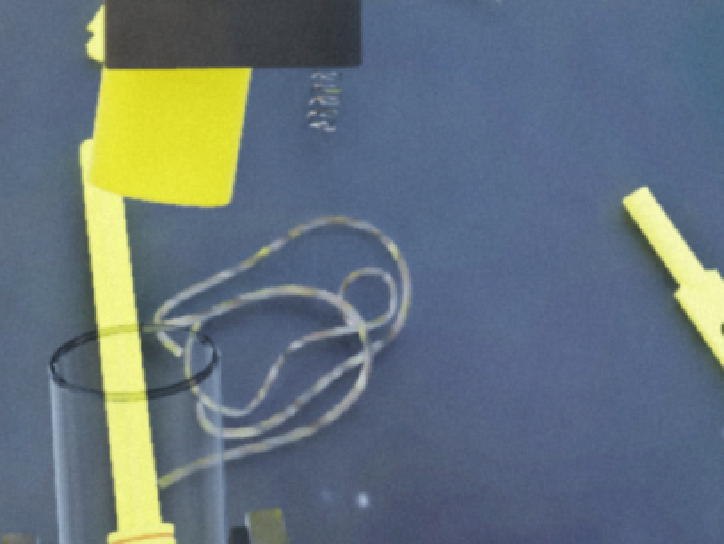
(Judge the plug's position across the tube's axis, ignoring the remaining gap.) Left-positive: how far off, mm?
-3.5 mm
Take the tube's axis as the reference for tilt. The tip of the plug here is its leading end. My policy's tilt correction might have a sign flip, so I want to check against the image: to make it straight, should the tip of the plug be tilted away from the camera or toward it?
The tip should be tilted away from the camera.
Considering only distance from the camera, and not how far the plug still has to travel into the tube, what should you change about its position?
Move it closer to the camera
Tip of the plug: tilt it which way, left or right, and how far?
12° to the right
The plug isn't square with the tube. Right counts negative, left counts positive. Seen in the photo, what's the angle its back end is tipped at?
-12°
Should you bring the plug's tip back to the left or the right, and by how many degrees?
The right, 12°
